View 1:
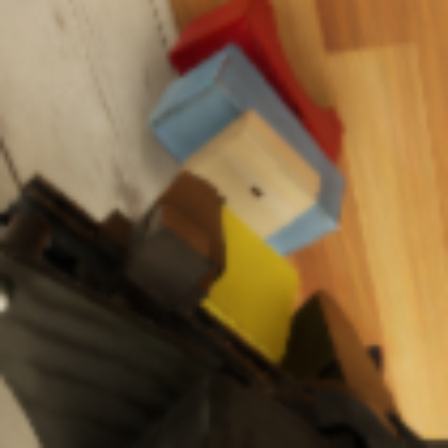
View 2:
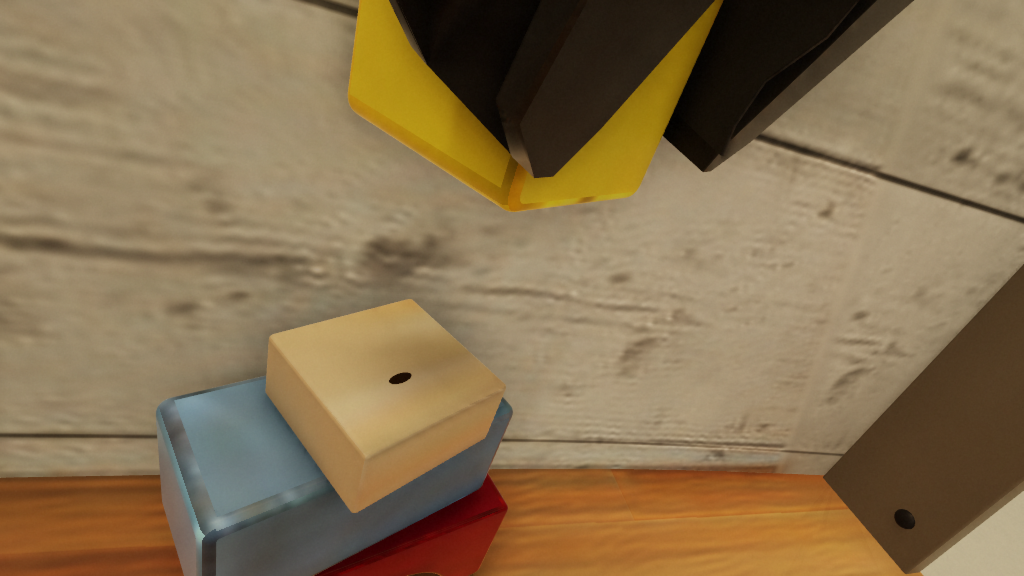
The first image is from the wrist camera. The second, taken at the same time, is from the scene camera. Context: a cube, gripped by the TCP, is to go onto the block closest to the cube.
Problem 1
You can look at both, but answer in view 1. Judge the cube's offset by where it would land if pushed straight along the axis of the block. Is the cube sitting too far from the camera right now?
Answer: No
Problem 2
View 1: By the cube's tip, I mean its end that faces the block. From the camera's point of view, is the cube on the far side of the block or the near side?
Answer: The near side
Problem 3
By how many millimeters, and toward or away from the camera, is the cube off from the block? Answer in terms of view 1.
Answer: 7.2 mm toward the camera.
